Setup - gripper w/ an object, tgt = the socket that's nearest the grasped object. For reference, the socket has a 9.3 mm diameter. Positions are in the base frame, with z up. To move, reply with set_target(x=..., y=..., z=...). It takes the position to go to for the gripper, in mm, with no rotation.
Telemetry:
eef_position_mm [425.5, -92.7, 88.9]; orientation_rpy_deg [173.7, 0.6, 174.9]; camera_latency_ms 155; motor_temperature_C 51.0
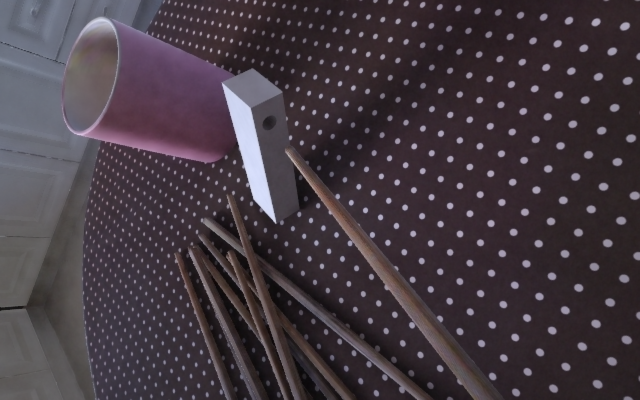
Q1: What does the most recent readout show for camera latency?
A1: 155 ms
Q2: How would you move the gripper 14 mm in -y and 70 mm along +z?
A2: set_target(x=425.5, y=-106.7, z=158.9)
